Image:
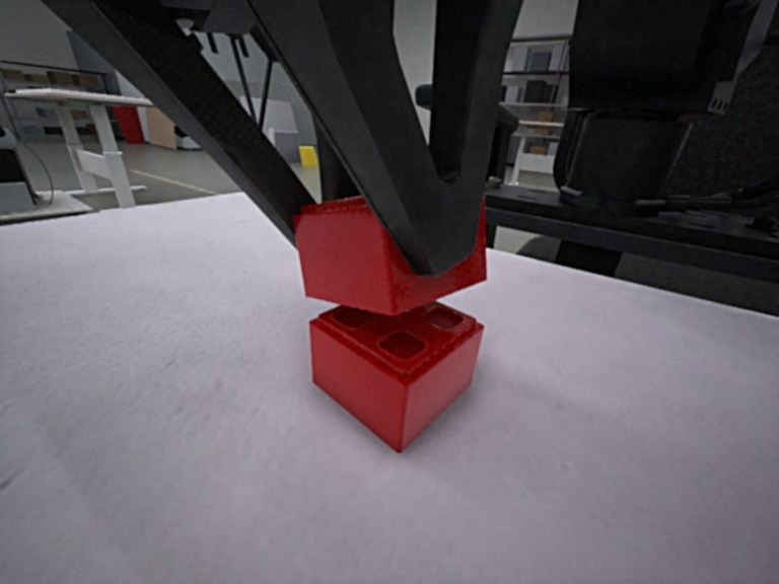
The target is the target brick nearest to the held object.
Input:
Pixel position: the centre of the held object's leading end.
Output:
[395, 288]
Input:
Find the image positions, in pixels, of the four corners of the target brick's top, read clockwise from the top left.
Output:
[314, 314], [393, 280], [480, 318], [406, 373]
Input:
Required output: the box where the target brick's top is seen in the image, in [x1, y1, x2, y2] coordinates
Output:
[314, 280, 480, 373]
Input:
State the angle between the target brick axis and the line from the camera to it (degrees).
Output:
58.4°
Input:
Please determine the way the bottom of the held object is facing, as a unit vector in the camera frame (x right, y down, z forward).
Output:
[0.10, 0.97, 0.23]
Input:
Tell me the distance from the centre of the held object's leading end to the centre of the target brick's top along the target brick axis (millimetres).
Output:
6.7 mm
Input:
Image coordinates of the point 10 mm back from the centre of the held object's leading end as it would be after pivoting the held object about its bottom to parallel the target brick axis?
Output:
[397, 248]
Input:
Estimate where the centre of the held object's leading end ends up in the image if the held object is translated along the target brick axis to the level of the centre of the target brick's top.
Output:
[393, 312]
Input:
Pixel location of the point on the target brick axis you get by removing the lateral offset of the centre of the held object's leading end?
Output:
[400, 292]
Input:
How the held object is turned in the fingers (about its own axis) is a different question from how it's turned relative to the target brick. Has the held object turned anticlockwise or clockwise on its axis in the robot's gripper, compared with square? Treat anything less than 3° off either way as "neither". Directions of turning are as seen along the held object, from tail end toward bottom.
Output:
neither
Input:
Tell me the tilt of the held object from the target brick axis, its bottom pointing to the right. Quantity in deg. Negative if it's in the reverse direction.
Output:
9.8
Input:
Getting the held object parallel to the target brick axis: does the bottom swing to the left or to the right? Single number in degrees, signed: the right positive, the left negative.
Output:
-9.8
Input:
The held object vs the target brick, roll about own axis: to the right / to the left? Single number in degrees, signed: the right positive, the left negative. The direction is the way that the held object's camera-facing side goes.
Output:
-4.3
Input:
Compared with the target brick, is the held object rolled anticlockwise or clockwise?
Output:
clockwise
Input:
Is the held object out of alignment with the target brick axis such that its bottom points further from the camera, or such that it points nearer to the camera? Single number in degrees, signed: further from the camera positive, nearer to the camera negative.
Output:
-13.7
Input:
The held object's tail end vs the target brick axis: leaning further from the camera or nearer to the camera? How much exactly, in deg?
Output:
further, 13.7°
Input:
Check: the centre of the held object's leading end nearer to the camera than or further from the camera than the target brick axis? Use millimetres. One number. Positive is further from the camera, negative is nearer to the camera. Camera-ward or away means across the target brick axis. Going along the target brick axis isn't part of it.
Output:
1.6
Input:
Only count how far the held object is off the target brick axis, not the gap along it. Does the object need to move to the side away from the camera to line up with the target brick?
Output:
No
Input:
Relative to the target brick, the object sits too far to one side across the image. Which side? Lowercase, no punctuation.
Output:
left
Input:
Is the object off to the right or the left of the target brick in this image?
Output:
The left
